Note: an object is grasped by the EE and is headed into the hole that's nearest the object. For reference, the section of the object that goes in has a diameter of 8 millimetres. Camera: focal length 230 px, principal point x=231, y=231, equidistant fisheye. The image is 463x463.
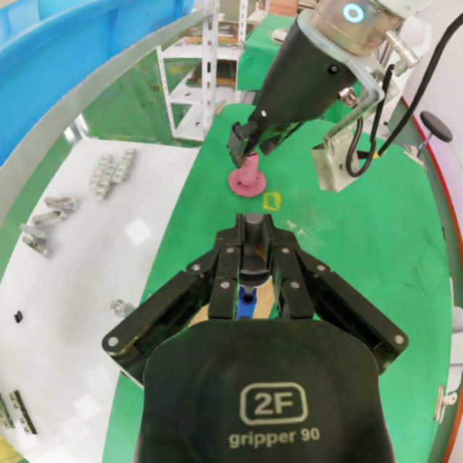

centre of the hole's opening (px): x=247, y=298
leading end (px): x=249, y=290
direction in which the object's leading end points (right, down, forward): [0.01, 0.81, 0.59]
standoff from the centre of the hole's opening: 0.0051 m
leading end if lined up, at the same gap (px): x=248, y=295
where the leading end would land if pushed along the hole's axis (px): x=248, y=294
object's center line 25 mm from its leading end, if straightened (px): x=253, y=271
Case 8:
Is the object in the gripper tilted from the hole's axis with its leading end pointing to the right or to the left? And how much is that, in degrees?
5° right
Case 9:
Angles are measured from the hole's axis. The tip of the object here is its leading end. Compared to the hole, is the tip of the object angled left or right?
Right.
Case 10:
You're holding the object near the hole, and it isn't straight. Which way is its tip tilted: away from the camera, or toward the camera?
away
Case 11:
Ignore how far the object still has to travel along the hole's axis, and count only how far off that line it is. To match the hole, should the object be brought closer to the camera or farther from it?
Closer
